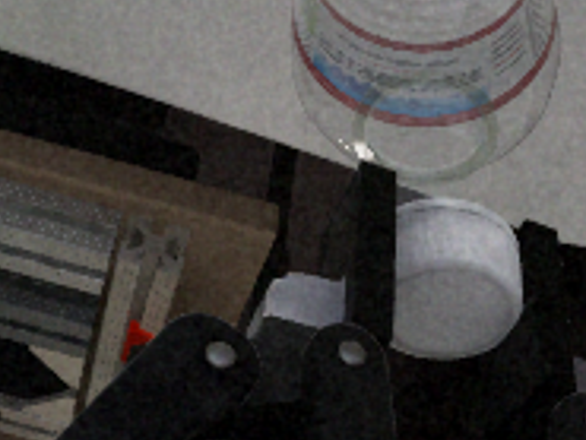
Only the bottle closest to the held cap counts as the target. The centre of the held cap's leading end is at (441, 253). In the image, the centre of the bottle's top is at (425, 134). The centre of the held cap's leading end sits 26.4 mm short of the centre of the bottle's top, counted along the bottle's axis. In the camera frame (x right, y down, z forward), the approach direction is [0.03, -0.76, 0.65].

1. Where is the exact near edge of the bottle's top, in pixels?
(423, 73)

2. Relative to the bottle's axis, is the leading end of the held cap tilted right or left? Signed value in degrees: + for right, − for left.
0

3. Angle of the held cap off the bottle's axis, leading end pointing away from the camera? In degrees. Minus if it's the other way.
1

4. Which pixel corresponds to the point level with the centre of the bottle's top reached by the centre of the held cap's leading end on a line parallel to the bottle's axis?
(438, 160)

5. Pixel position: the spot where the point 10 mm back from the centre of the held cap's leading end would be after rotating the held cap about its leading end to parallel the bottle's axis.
(442, 294)

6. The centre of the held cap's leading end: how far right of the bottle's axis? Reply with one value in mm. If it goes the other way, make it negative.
2.5

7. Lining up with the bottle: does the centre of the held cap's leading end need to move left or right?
Left

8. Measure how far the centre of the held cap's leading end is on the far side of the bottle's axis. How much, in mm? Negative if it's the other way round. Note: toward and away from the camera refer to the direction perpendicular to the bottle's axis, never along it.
7.1

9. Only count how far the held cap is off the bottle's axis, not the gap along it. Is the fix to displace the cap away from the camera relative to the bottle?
No

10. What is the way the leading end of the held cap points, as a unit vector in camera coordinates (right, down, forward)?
[0.04, -0.75, 0.66]
